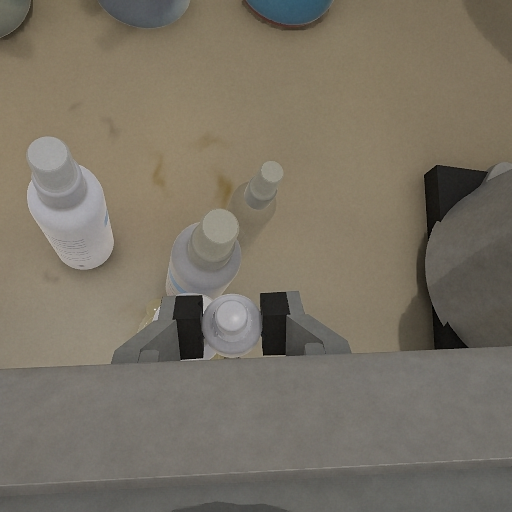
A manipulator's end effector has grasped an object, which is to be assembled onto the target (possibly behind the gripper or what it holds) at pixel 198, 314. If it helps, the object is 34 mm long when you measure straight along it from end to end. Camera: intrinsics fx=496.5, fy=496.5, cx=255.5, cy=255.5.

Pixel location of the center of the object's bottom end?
(232, 328)

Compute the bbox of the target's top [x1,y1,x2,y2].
[178, 294, 218, 334]

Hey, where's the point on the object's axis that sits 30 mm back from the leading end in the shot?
(231, 316)

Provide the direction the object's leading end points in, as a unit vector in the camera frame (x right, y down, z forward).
[-0.04, 0.27, 0.96]

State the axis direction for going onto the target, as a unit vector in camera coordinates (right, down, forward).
[-0.21, 0.26, 0.94]

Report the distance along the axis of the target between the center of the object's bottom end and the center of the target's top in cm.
Hard to tell when looking along the axis: about 0.00 to 1.60 cm. A look from the side would help.

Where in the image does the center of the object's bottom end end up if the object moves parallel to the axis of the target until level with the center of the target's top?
(227, 332)

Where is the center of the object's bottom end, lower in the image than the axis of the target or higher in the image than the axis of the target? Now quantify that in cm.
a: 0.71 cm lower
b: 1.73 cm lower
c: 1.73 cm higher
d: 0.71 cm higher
a

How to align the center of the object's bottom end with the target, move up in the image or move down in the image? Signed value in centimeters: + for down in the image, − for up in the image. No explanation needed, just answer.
-0.71

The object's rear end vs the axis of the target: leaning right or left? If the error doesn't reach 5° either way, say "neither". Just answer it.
Left

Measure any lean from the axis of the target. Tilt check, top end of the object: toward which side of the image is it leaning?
Left
